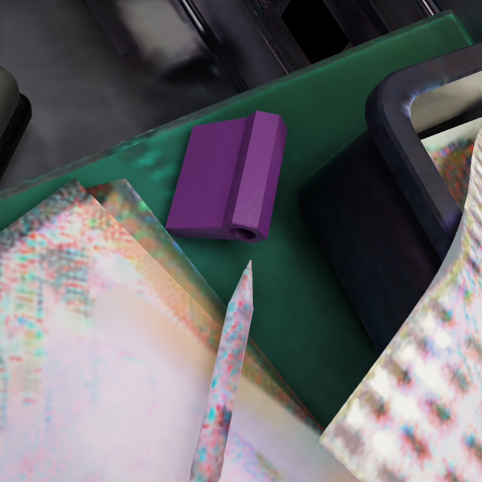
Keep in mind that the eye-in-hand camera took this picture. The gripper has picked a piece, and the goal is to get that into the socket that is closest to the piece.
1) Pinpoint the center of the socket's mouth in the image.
[242, 233]

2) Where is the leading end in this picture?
[250, 260]

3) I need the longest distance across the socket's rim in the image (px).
28 px

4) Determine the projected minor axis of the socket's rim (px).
10 px

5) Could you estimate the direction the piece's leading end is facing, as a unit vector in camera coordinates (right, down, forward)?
[0.20, -0.92, 0.33]

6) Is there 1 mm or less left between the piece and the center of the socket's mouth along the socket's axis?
No

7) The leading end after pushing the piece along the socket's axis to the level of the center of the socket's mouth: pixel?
[254, 238]

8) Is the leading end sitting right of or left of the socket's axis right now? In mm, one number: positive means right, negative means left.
4.4

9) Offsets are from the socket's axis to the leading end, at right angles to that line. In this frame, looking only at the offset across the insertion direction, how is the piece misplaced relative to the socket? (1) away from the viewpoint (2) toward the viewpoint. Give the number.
1

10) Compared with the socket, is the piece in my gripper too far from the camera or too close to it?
It's too far from the camera.
